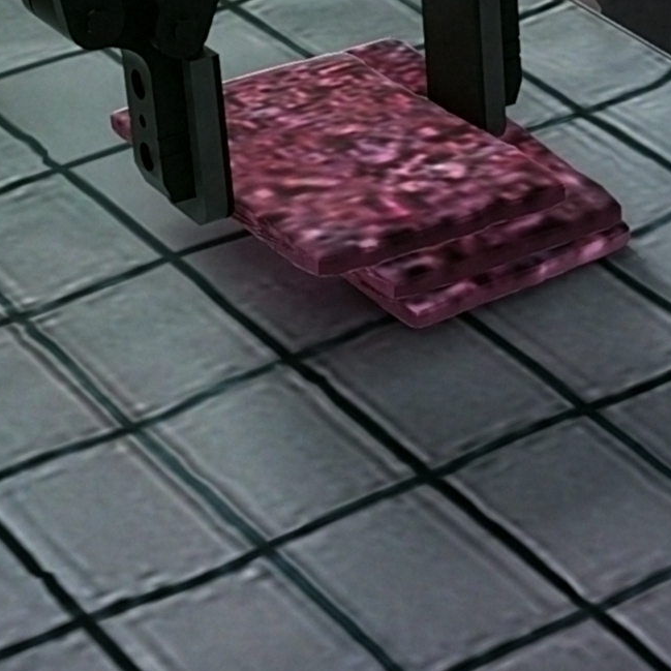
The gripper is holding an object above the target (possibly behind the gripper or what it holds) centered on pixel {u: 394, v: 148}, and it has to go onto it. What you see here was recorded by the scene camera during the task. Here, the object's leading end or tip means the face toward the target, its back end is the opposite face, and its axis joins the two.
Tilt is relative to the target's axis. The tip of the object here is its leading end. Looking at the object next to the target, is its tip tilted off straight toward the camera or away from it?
Its tip is tilted off toward the camera.
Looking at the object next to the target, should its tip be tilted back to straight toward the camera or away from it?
Its tip should be tilted back away from the camera.
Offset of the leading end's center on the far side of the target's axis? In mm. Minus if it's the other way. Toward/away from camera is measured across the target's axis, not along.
-21
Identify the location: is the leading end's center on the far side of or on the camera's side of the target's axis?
Camera's side
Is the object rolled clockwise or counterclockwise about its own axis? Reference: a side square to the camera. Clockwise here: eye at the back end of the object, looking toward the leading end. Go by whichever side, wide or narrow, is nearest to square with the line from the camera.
Counterclockwise
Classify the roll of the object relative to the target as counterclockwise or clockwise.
Clockwise
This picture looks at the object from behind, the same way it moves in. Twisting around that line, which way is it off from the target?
Clockwise.
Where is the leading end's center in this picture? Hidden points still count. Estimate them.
[330, 166]
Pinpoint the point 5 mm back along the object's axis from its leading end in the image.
[328, 145]
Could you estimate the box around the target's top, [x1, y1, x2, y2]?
[173, 32, 631, 284]
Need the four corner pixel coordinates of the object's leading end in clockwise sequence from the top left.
[105, 132], [340, 66], [580, 204], [318, 287]
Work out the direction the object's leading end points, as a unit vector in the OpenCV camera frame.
[0.09, 0.91, 0.42]
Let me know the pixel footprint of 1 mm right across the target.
4.5
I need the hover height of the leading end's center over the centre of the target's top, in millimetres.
8 mm
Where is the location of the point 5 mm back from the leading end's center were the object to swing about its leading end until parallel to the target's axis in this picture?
[330, 146]
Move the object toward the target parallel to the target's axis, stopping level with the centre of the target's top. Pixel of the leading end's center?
[330, 196]
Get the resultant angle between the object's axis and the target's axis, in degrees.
8°
